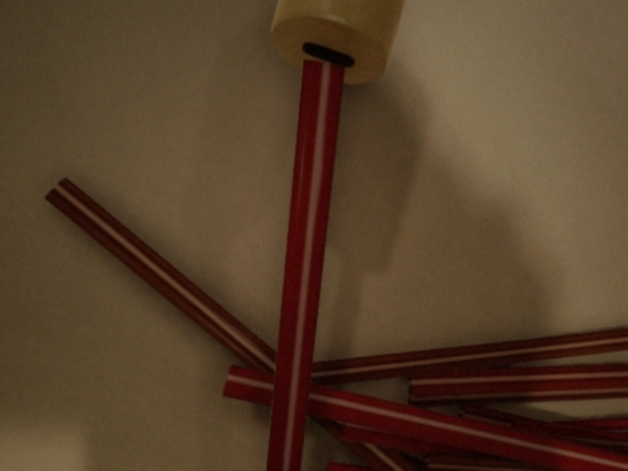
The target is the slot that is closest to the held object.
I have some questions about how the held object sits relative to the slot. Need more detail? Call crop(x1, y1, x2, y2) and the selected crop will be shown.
crop(170, 0, 490, 320)
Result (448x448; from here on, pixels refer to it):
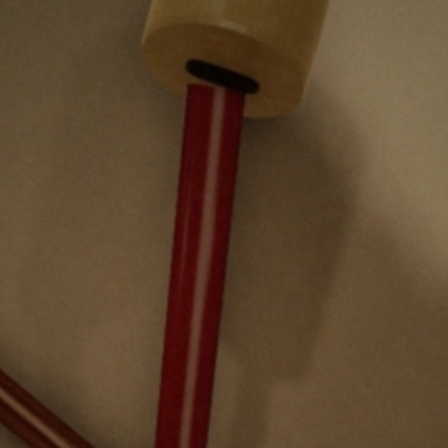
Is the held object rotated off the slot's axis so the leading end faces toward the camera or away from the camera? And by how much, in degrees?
toward, 8°
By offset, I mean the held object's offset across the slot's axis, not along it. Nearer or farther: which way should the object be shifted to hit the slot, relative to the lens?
Farther
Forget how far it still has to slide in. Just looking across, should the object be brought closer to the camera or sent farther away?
farther away
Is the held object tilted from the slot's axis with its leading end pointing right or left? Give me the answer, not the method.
left
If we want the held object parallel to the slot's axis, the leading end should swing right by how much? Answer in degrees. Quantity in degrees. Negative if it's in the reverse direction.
10
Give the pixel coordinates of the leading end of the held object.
(216, 89)
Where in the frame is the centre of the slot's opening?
(222, 77)
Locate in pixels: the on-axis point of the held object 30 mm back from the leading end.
(187, 375)
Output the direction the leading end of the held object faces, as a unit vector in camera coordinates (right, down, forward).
[0.10, -0.98, -0.17]
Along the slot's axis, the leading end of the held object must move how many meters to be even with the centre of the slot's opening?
0.003 m
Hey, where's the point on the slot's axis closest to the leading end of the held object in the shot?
(215, 105)
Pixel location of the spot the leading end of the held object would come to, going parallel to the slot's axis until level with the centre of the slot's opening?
(224, 59)
